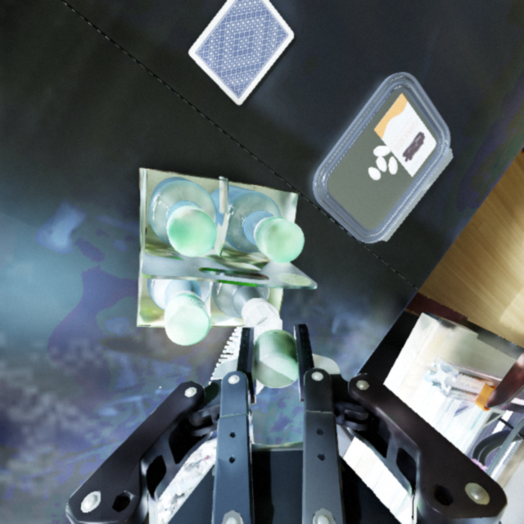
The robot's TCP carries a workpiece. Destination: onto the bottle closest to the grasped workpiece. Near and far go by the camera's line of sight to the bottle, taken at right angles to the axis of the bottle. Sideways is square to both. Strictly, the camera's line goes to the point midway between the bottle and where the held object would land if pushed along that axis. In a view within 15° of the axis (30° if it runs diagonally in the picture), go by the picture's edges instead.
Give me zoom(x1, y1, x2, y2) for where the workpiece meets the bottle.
zoom(220, 300, 320, 400)
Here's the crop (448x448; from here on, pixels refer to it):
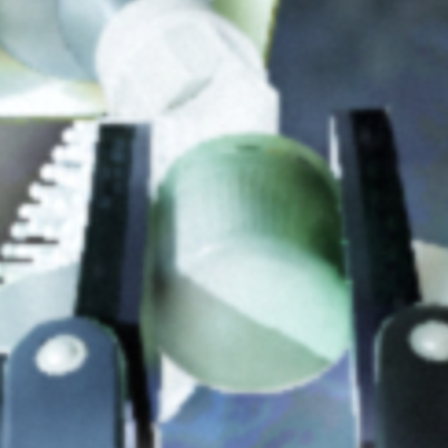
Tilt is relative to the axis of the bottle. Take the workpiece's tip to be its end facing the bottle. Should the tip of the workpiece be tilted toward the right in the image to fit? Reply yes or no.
no
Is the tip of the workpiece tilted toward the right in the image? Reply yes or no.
yes
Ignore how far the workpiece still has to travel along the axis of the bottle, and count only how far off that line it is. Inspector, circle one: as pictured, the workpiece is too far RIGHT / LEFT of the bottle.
Left
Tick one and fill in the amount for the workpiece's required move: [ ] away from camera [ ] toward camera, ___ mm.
Toward camera, 2.1 mm
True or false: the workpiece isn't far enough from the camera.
False
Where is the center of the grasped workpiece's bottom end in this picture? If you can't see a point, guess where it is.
(249, 206)
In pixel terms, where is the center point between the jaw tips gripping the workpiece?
(247, 172)
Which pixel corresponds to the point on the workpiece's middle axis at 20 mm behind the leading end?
(252, 322)
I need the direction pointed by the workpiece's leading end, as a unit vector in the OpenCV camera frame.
[0.03, -0.44, 0.90]
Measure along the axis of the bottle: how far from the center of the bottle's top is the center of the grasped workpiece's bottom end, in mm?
16.0 mm
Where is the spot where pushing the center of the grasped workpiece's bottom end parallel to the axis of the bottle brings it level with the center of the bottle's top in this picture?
(210, 146)
